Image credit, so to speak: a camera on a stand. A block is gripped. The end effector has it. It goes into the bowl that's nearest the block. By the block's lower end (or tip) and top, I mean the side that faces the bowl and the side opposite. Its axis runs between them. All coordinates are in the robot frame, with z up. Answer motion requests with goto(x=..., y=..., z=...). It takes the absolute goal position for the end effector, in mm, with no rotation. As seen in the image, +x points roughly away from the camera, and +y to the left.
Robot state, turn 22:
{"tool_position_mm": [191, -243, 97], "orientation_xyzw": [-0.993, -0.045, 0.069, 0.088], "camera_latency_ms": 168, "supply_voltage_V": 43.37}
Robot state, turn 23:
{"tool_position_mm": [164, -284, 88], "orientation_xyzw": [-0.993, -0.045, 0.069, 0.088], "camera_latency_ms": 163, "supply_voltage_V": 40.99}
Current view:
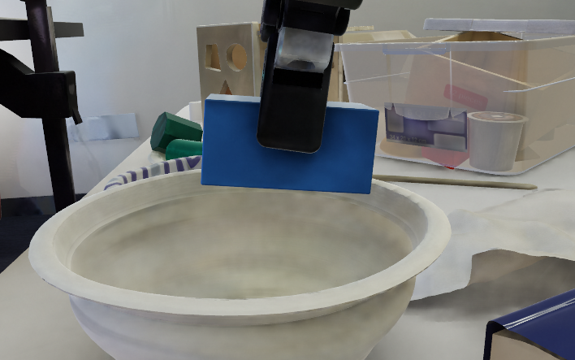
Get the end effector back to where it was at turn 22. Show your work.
Now at [164, -284, 88]
Move by [27, 41, 9]
x: 164 + 27 = 191
y: -284 + 41 = -243
z: 88 + 9 = 97
Answer: goto(x=191, y=-243, z=97)
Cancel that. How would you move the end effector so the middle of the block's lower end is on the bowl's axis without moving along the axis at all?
goto(x=167, y=-267, z=88)
